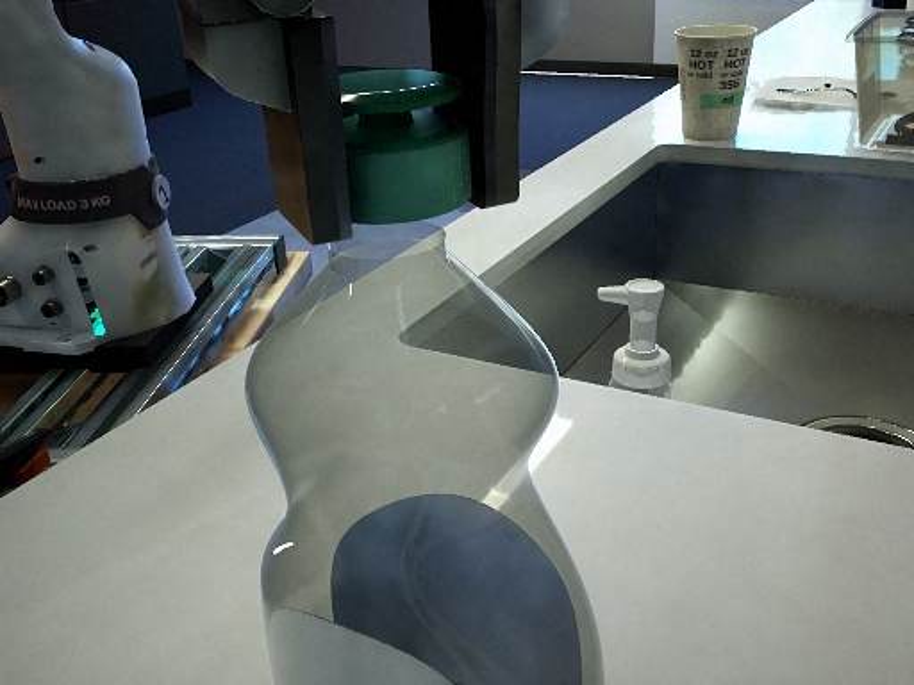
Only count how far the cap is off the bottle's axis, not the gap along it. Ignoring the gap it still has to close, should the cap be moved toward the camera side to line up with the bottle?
No
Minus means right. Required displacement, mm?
1.8 mm
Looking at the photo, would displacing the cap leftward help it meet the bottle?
Yes
